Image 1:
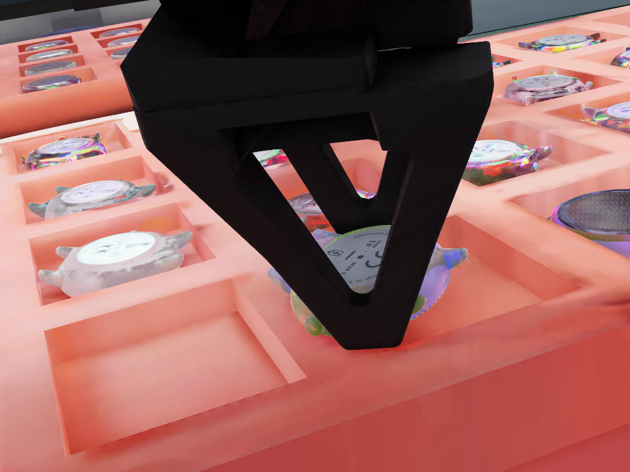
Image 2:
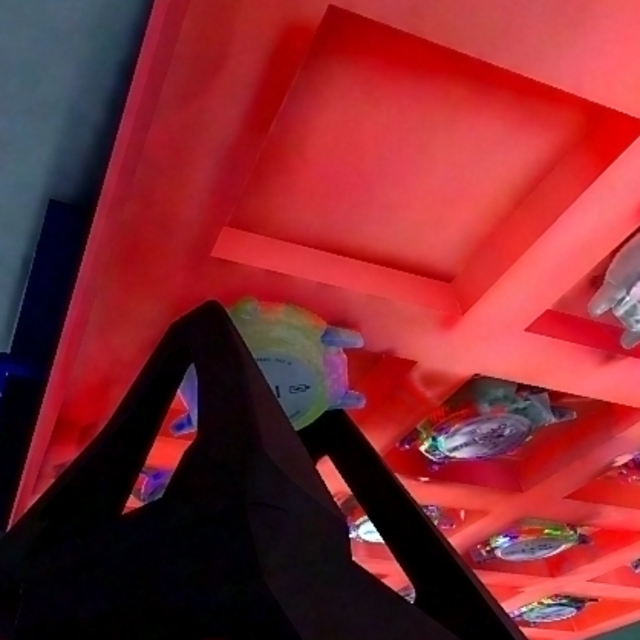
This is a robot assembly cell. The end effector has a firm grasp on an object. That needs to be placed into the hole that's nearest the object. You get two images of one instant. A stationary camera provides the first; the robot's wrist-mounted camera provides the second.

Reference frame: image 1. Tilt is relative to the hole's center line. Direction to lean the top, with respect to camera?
Away from the camera.
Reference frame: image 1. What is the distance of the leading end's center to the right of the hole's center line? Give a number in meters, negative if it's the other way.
-0.0149
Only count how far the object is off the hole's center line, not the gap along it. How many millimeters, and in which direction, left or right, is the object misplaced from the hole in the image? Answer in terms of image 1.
14.9 mm, left
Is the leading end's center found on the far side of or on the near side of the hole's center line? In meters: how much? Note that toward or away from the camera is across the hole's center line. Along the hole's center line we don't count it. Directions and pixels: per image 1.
near side, 0.0183 m
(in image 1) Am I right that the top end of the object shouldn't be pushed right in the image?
No
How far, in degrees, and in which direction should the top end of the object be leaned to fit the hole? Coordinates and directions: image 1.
8° to the right
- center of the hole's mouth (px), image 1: [424, 273]
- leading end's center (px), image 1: [372, 291]
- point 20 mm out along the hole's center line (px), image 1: [418, 208]
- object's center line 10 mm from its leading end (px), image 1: [362, 260]
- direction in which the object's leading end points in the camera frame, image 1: [0.28, 0.85, 0.45]
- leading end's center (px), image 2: [257, 363]
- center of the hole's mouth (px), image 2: [262, 398]
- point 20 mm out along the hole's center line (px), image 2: [269, 460]
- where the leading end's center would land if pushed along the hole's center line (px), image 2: [256, 349]
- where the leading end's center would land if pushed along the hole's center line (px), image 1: [374, 307]
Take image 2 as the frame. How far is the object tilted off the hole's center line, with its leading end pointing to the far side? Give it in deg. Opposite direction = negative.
10
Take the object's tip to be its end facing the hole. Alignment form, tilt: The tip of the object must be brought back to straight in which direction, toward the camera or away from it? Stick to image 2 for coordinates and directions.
The tip must be brought back 10° toward the camera.
